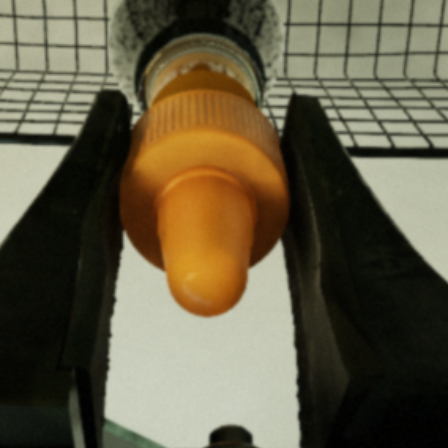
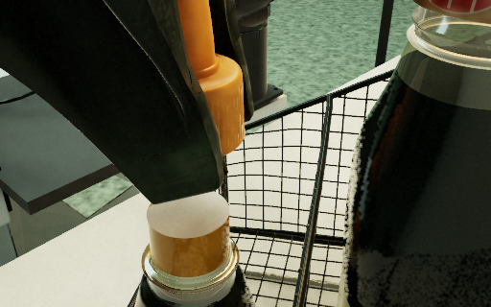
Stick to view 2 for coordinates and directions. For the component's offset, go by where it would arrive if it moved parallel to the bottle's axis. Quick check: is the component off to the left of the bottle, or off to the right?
It's off to the right.
